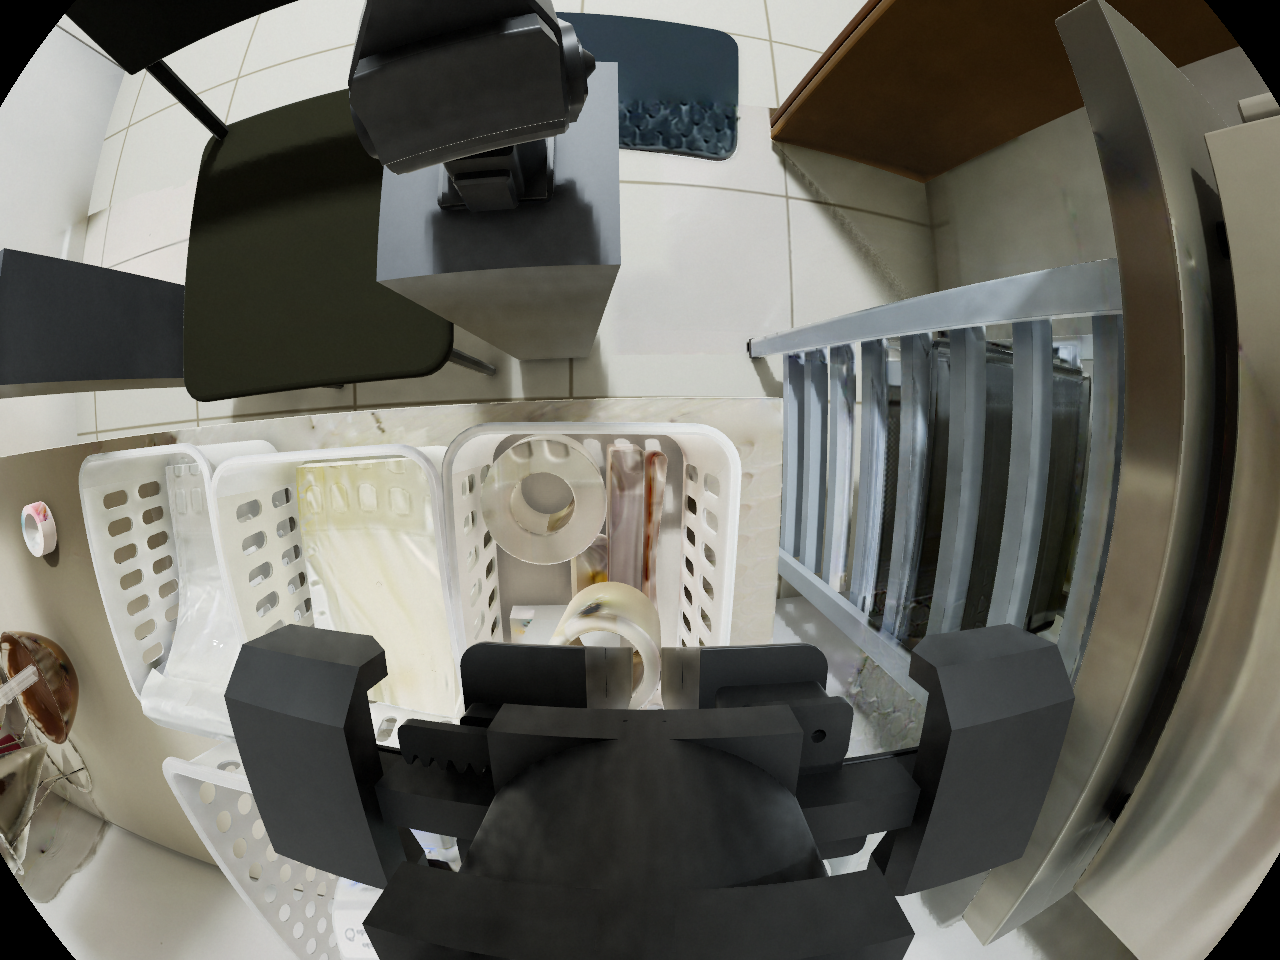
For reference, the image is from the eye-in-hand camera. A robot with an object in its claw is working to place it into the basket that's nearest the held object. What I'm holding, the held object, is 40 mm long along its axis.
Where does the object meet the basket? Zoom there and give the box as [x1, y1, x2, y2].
[290, 360, 860, 930]
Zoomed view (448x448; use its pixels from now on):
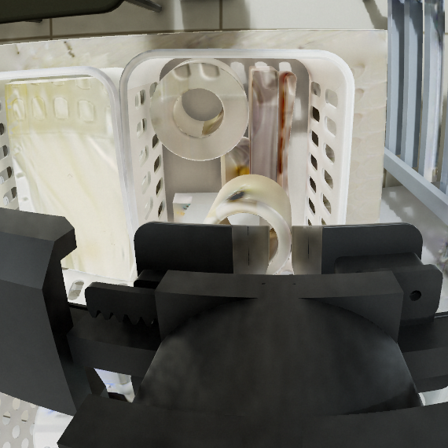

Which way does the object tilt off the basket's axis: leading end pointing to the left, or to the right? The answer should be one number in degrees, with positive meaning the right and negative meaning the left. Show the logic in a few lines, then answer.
Leading end at x=252, y=210
10 mm back along its center line: x=251, y=217
If it were straight, that would be at x=254, y=219
The difference has a component of 2.8 px to the left
At about 2.02 px/mm, that's 2.8 / 2.02 = 1.4 mm
Its back end leans asin(1.4 / 10) = 8° that way, so its leading end points to the right
Answer: 8

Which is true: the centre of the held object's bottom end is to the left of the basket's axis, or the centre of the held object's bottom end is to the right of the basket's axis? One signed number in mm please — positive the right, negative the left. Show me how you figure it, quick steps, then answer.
Leading end at x=252, y=210, basket at x=238, y=200
Gap along the axis ≈ 10.8 mm
Pushed straight in, it lands at x=251, y=202
Its miss has a component of 12.1 px to the right
Scale that way ≈ 1.84 px/mm
Offset = 12.1 / 1.84 = 6.6 mm
Answer: 6.6

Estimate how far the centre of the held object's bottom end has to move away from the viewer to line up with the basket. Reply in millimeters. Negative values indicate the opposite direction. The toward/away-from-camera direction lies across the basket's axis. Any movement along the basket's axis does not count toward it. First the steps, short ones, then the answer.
Leading end at x=252, y=210, basket at x=238, y=200
Gap along the axis ≈ 10.8 mm
Pushed straight in, it lands at x=251, y=202
Its miss has a component of 3.4 px away from the viewer
Scale that way ≈ 1.66 px/mm
Offset = 3.4 / 1.66 = 2.0 mm
Answer: -2.0

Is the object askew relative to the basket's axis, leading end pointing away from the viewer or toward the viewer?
Away
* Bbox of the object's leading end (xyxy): [214, 174, 291, 244]
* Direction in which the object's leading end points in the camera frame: [0.03, -0.07, 1.00]
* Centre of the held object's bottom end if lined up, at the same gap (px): x=239, y=208
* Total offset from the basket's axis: 6.9 mm
